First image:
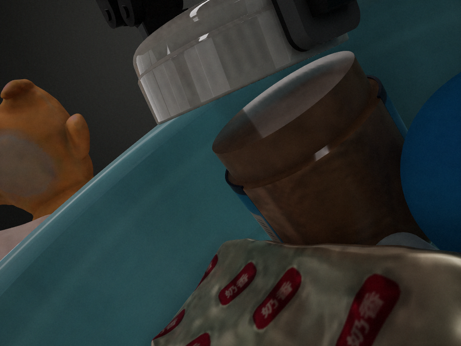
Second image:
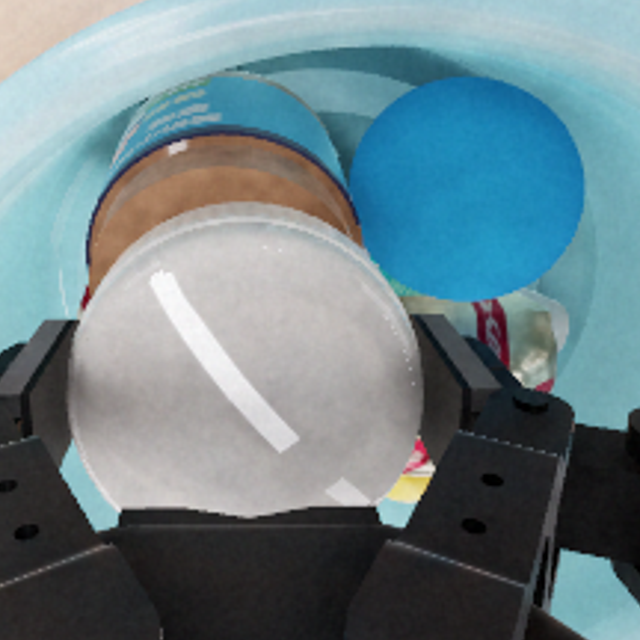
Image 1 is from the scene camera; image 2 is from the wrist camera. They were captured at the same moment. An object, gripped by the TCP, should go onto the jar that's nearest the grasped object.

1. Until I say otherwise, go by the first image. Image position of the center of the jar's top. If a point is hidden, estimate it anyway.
[277, 101]
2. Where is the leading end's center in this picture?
[250, 84]
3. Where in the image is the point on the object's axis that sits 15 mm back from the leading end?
[232, 43]
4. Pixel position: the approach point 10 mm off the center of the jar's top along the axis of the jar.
[263, 79]
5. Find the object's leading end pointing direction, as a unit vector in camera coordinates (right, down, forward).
[0.40, 0.90, 0.19]
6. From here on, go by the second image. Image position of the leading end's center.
[243, 358]
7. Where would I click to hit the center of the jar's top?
[224, 291]
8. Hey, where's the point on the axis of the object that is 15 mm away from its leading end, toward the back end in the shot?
[244, 389]
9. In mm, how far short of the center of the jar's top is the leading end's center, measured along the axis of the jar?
12.7 mm
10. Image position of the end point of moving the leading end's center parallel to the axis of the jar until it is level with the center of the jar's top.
[242, 323]
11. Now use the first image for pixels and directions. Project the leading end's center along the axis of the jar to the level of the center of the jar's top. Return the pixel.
[270, 113]
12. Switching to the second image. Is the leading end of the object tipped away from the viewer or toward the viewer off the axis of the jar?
Away
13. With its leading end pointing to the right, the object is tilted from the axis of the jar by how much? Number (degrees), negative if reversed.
0
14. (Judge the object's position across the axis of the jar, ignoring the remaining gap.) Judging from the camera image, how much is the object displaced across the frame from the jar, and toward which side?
4.0 mm toward the right
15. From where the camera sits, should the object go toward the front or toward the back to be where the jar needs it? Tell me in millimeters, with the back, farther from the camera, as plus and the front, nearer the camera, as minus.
-9.1 mm
